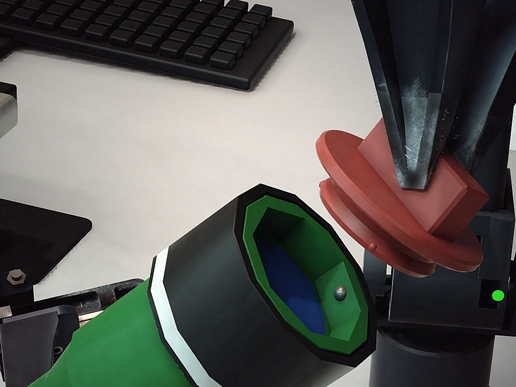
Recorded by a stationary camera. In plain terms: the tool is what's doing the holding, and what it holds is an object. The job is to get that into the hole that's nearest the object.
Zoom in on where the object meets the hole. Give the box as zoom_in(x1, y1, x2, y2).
zoom_in(160, 67, 480, 387)
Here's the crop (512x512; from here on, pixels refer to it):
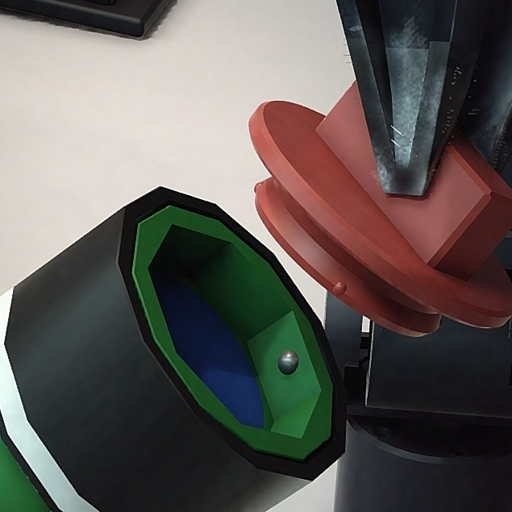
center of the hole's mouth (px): (236, 331)
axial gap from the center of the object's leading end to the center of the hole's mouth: 25.6 mm
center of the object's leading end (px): (342, 262)
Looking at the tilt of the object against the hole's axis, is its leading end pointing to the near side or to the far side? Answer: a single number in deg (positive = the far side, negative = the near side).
-10
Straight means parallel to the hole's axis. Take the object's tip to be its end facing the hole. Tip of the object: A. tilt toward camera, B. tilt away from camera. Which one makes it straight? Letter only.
B
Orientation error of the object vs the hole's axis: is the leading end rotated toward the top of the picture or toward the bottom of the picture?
down
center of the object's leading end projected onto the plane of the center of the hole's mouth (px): (238, 334)
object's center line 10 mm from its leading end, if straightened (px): (383, 234)
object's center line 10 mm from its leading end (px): (376, 220)
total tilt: 18°
